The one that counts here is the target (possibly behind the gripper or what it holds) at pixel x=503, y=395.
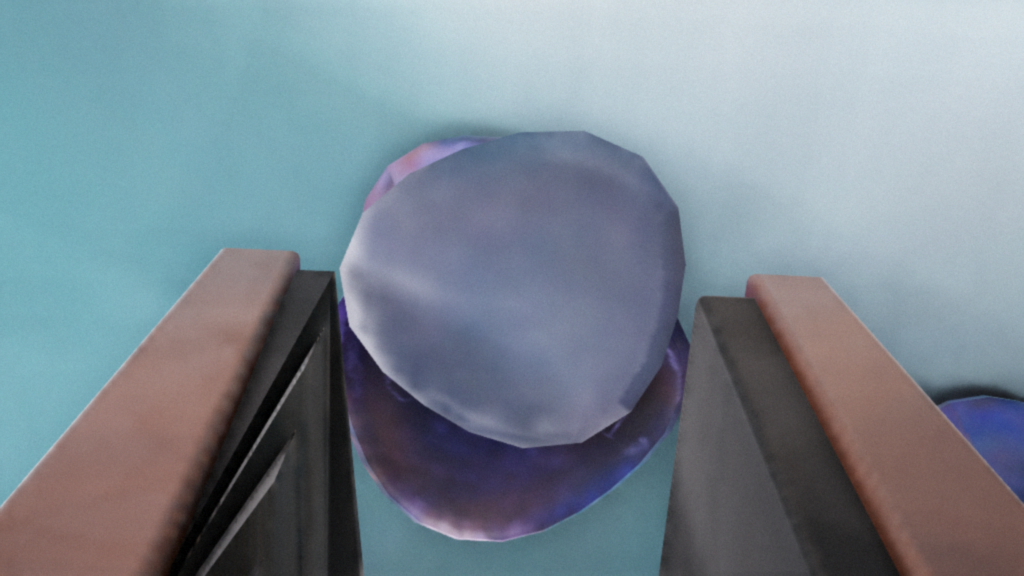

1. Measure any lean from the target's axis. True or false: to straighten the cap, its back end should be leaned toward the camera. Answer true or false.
false

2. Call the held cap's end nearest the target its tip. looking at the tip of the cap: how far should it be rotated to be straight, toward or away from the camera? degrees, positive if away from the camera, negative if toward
-1.6°

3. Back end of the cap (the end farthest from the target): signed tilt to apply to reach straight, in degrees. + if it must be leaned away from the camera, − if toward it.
1.6°

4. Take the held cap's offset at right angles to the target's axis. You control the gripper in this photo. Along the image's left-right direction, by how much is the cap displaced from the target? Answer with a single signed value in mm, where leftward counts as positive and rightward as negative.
-1 mm

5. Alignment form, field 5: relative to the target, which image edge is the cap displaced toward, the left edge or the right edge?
Right edge

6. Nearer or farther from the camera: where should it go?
farther
